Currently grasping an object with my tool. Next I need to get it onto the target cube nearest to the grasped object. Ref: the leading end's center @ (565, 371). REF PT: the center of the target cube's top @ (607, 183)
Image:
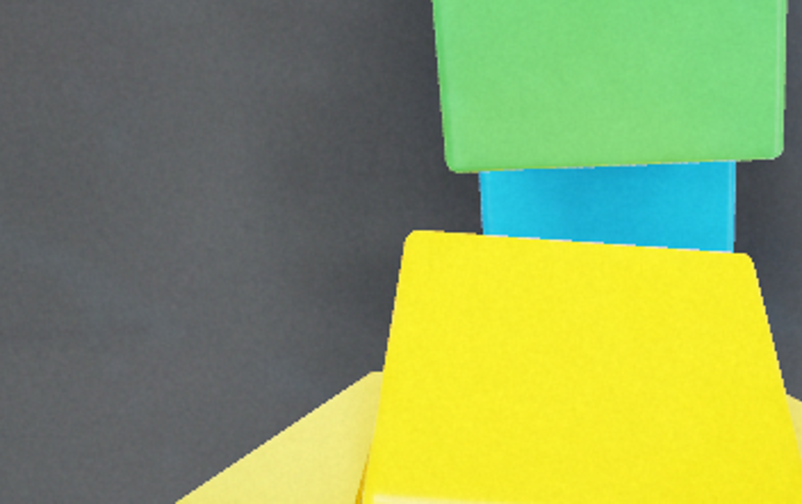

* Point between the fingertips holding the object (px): (569, 482)
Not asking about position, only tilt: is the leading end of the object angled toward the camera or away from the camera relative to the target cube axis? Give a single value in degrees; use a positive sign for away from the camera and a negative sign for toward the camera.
-3.2
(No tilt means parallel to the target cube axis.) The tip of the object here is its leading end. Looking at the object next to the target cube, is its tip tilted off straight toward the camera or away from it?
Its tip is tilted off toward the camera.
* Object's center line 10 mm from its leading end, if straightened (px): (569, 451)
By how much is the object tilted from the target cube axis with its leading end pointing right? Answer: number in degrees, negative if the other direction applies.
+1.3
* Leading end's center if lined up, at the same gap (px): (632, 374)
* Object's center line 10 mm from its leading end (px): (567, 456)
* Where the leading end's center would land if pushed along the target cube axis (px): (555, 180)
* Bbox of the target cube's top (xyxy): [471, 60, 741, 295]
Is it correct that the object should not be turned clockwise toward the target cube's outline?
Yes
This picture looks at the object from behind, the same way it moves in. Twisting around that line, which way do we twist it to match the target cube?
Counterclockwise.
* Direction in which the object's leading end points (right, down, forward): [0.03, -0.40, 0.92]
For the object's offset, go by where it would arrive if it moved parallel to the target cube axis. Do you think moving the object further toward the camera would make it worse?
Yes
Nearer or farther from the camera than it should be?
nearer
